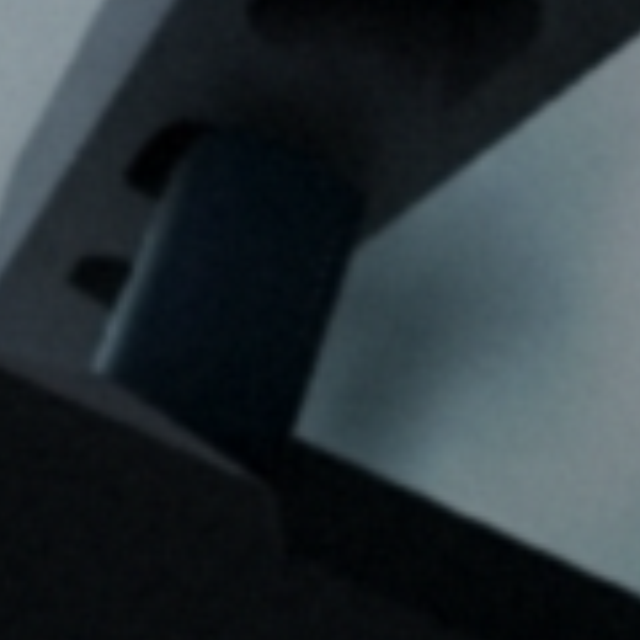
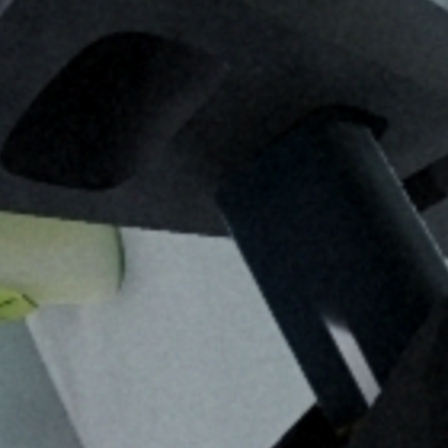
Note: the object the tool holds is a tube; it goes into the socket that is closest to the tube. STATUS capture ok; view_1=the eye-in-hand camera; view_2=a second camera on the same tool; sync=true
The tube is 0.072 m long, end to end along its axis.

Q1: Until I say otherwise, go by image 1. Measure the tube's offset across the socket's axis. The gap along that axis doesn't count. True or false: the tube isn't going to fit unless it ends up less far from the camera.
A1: False
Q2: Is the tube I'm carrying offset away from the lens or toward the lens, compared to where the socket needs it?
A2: It's offset toward the lens.
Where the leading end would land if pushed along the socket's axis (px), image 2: (277, 146)
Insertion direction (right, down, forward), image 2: [-0.52, -0.74, 0.43]
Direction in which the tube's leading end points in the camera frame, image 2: [-0.48, -0.81, 0.33]
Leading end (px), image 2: (288, 163)
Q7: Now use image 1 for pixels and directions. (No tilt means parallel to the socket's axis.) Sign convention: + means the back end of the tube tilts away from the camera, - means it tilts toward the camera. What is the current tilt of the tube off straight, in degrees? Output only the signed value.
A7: +3
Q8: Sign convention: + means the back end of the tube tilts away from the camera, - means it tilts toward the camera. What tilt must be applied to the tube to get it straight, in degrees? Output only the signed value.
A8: -3
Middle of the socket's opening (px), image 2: (304, 163)
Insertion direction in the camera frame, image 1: [0.21, -0.86, 0.47]
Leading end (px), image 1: (273, 181)
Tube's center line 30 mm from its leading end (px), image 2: (392, 352)
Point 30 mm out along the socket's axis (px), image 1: (180, 408)
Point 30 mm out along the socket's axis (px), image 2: (409, 327)
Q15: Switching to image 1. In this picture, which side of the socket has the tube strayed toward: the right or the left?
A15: It has strayed toward the right.
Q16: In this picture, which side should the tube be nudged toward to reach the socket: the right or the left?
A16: It should be nudged toward the left.
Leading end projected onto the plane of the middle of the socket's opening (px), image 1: (278, 159)
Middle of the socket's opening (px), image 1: (234, 184)
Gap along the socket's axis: 3.2 mm
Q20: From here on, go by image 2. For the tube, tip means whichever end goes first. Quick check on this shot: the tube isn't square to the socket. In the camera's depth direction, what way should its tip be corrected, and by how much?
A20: Away from the camera, 7°
